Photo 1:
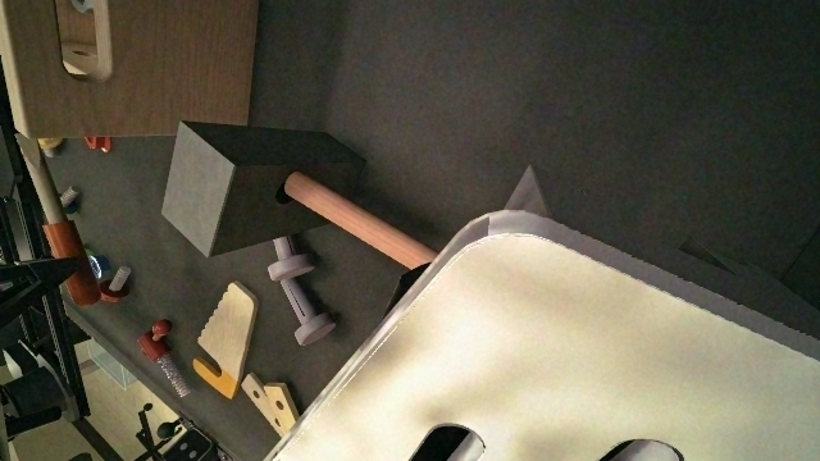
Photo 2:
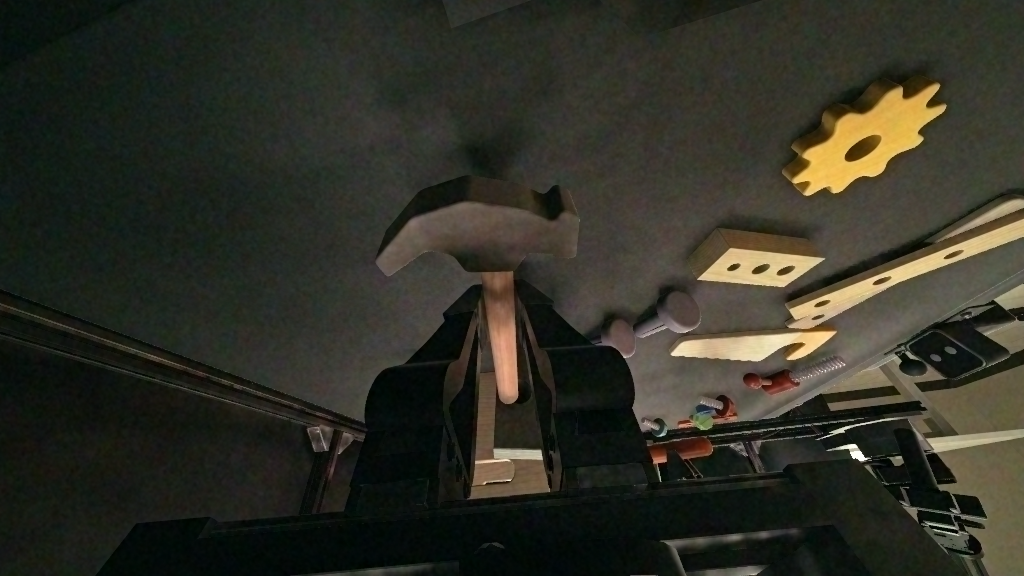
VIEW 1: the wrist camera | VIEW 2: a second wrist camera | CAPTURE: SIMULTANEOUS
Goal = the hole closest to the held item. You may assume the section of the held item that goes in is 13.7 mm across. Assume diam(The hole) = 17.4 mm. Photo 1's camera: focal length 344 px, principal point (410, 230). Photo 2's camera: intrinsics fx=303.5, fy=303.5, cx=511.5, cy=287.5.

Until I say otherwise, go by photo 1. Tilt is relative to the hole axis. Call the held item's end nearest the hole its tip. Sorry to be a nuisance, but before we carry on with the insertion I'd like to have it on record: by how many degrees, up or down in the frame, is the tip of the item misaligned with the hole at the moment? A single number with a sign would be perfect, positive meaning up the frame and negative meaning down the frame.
-7°
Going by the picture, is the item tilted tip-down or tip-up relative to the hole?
tip-down
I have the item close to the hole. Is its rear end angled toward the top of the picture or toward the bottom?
Top
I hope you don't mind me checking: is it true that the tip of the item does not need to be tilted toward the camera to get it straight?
Yes
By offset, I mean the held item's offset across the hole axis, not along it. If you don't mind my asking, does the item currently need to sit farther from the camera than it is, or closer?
farther
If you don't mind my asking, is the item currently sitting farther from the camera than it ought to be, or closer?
closer
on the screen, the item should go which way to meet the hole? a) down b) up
a
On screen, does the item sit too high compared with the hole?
Yes
